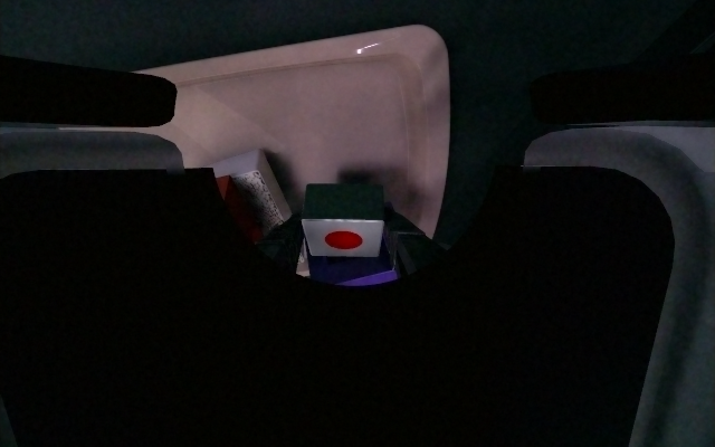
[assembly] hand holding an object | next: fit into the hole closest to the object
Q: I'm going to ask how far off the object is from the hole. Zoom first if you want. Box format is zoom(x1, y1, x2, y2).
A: zoom(280, 160, 440, 320)
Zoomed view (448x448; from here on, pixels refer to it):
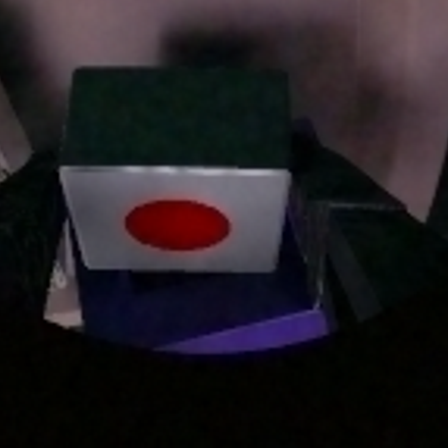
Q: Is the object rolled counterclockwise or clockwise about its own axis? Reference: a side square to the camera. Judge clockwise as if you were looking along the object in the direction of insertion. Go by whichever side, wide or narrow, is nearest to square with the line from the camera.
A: Clockwise
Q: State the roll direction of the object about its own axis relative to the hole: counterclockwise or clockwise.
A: Clockwise
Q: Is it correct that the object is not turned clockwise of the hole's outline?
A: No
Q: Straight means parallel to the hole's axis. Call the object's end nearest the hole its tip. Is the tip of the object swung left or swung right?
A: It's swung left.
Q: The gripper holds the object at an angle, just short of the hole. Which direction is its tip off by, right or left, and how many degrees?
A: Left, 4 degrees
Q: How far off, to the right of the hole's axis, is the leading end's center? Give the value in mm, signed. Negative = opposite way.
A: -5.0
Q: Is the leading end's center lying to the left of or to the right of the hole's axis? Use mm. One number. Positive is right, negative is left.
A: -5.0
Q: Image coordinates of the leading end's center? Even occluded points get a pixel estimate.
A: (182, 226)
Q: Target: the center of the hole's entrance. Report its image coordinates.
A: (208, 226)
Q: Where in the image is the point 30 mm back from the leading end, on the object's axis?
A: (174, 138)
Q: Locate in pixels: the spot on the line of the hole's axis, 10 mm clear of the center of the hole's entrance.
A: (204, 200)
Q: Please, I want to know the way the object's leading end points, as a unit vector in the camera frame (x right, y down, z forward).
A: [0.01, 0.55, 0.84]
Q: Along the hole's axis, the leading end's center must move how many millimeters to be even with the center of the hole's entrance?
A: 1.3 mm
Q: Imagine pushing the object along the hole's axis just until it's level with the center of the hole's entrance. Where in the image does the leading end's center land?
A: (183, 229)
